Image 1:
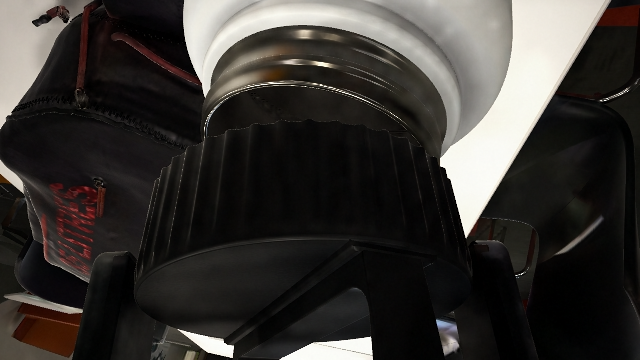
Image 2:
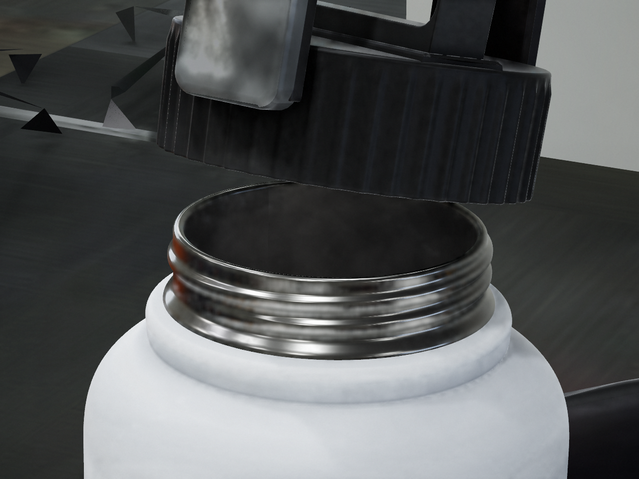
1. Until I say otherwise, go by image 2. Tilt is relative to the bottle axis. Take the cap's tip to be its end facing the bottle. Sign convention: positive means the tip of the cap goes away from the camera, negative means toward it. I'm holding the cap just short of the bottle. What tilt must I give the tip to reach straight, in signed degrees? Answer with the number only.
12
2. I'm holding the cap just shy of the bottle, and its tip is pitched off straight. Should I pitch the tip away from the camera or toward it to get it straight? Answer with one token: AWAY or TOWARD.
AWAY
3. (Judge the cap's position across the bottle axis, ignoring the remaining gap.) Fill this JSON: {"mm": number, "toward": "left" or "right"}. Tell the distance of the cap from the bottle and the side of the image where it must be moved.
{"mm": 2.2, "toward": "left"}
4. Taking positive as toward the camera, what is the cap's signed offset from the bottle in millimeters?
+1.6 mm
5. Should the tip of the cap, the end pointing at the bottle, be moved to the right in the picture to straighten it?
Yes
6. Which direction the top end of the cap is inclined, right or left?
It is inclined to the right.
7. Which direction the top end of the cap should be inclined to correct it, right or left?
It should be inclined to the left.
